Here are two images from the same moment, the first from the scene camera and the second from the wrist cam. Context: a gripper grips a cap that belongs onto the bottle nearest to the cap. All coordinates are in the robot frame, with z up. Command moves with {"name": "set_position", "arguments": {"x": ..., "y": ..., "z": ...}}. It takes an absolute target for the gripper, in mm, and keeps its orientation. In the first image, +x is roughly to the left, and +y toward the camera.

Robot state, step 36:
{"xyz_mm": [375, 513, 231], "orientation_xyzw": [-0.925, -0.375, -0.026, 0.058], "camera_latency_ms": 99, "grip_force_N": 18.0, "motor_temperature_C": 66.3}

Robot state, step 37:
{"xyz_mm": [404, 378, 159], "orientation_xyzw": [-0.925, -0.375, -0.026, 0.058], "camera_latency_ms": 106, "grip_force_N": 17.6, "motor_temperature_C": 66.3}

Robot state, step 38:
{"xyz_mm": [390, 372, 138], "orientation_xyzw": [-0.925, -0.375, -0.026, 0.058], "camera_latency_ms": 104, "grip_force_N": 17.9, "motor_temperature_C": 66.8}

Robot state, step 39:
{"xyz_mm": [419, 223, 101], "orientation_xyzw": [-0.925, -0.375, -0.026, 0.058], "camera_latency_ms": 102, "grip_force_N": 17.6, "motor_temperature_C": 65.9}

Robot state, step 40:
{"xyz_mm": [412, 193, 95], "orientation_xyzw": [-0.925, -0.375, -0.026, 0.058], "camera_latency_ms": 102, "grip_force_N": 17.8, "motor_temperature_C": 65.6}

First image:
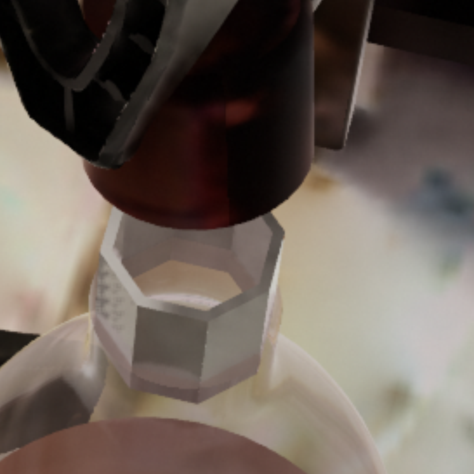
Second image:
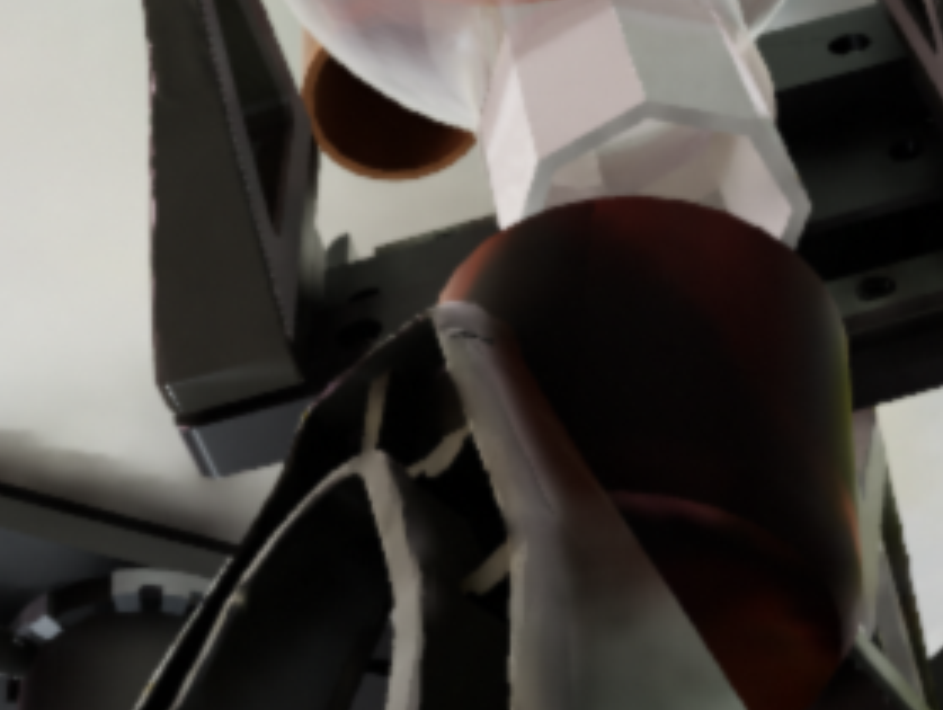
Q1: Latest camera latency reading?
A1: 102 ms
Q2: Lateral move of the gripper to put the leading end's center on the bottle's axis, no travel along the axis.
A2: {"name": "set_position", "arguments": {"x": 412, "y": 197, "z": 95}}
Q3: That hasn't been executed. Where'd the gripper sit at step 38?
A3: [390, 372, 138]
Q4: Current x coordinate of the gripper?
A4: 412
